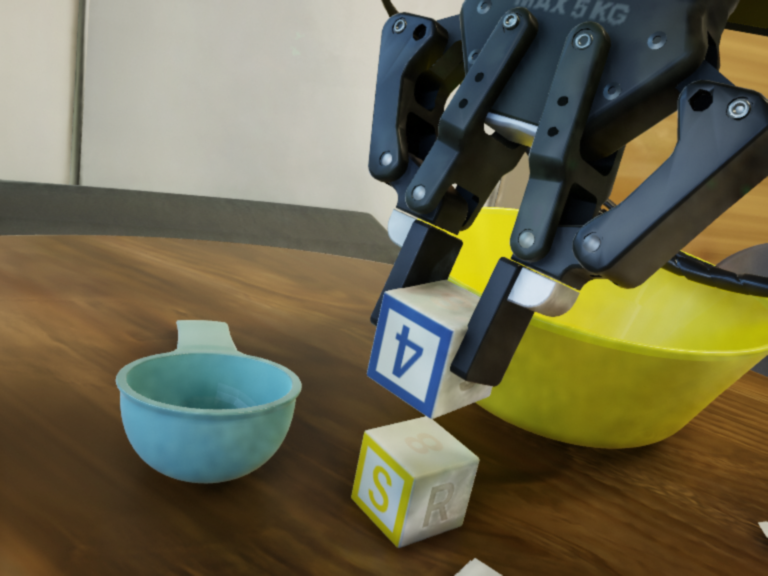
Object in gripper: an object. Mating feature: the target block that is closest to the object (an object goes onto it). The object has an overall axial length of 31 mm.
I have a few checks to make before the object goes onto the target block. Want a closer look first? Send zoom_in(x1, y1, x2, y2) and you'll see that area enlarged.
zoom_in(290, 250, 600, 560)
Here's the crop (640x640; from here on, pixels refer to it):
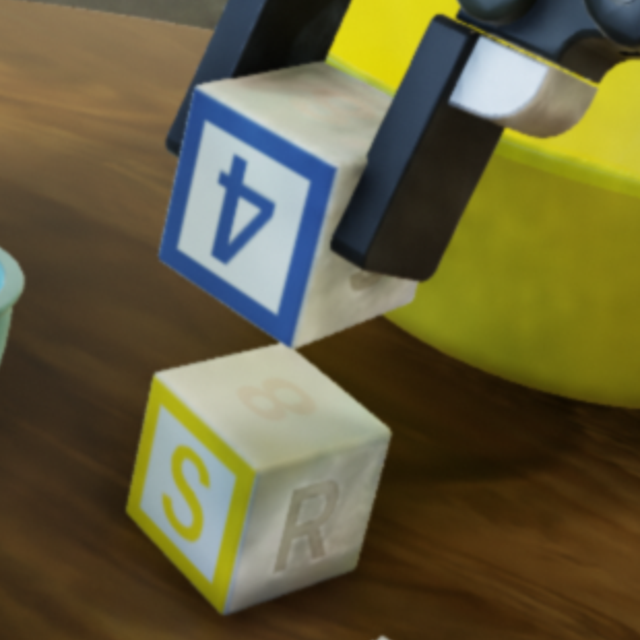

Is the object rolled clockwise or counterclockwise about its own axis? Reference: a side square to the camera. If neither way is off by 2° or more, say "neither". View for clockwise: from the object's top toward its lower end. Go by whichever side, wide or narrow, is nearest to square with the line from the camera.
clockwise

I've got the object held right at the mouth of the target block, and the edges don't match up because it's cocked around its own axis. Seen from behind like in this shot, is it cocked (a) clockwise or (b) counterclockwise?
b

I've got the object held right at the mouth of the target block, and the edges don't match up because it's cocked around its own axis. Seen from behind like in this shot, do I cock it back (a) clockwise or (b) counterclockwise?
a

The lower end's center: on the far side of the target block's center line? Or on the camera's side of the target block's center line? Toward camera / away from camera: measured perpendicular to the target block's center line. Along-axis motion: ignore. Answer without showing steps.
camera's side

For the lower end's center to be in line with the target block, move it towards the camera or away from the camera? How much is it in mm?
6.7 mm away

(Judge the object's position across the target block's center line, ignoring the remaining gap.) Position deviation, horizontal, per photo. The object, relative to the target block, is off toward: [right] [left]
Left

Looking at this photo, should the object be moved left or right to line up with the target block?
It should be moved right.

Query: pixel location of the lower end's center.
[285, 282]

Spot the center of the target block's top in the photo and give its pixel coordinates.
[272, 400]

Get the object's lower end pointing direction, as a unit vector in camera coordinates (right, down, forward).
[-0.18, 0.91, 0.36]

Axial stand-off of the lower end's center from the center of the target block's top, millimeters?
25.6 mm

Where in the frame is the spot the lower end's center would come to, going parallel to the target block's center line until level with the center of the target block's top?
[254, 418]
